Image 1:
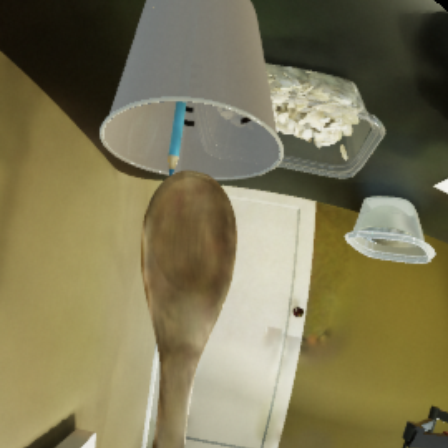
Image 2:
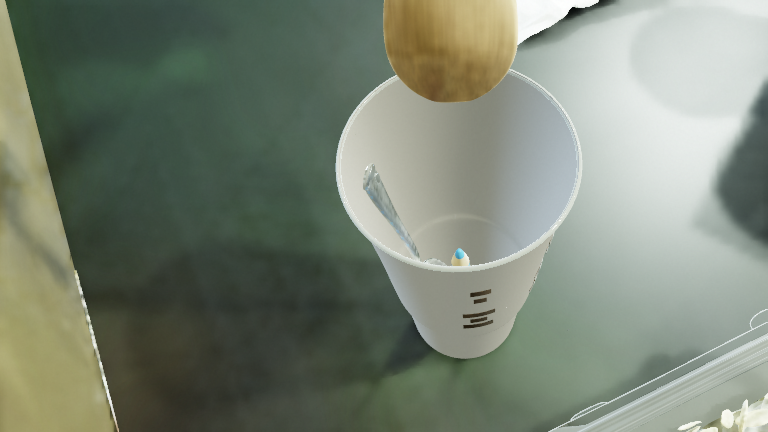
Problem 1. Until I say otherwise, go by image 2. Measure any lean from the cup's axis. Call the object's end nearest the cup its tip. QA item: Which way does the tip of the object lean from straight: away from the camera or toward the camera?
The tip leans 8° toward the camera.

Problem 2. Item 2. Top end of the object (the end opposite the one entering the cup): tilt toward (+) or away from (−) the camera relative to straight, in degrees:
-8°

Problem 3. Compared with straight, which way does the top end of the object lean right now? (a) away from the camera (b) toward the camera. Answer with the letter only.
a

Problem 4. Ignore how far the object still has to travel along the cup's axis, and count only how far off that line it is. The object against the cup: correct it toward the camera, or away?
toward the camera

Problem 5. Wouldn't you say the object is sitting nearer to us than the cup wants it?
No

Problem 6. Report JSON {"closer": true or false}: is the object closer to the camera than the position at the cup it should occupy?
{"closer": false}
